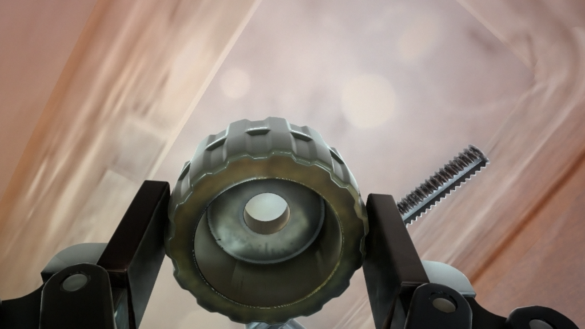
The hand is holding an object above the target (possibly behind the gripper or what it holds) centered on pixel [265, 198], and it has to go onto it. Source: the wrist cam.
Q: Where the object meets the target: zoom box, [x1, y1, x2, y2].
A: [130, 40, 390, 300]
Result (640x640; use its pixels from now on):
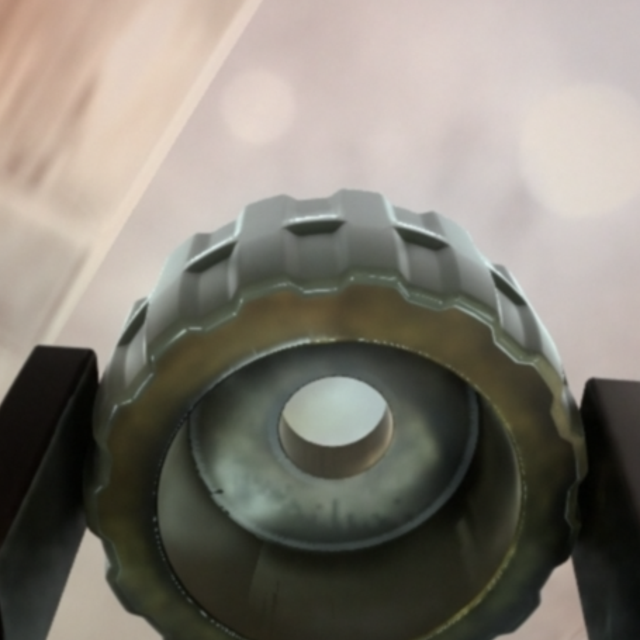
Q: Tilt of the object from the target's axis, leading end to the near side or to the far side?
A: far side
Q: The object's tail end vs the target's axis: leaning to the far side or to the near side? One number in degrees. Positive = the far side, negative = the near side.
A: -2.8
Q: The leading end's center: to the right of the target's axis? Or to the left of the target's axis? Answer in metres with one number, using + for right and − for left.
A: -0.0001
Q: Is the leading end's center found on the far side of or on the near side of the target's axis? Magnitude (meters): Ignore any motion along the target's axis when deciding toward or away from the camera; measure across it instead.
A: near side, 0.0005 m
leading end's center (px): (333, 396)
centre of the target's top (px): (334, 389)
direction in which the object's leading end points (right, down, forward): [-0.10, -0.35, 0.93]
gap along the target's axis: 0.0030 m
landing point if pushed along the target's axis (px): (333, 386)
